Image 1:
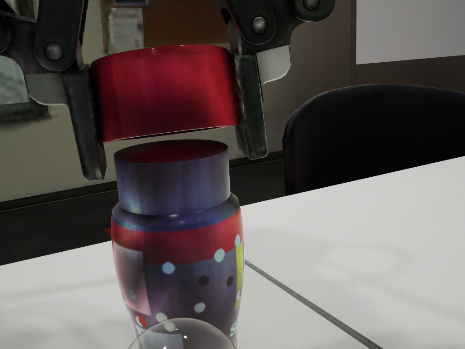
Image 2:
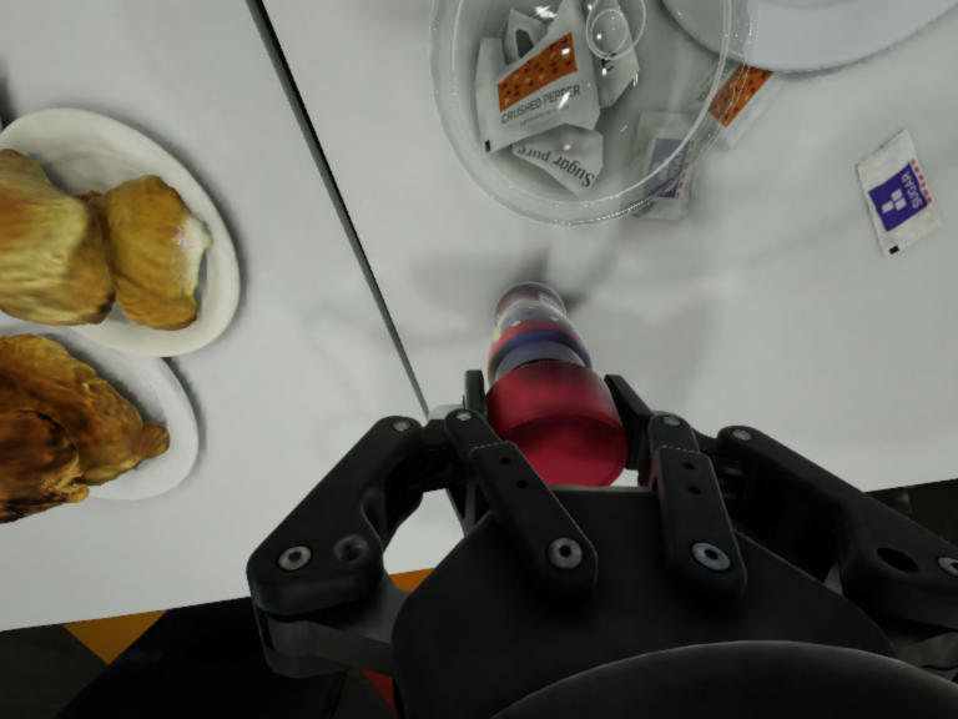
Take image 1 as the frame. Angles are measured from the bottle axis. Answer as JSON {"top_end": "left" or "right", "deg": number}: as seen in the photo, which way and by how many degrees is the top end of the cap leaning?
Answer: {"top_end": "left", "deg": 3}
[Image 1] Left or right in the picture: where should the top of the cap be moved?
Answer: Right
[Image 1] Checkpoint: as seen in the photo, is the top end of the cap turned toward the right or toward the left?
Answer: left
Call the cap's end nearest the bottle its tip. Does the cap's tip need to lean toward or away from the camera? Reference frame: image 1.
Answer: It needs to lean away from the camera.
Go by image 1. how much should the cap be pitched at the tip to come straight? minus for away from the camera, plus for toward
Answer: -10°
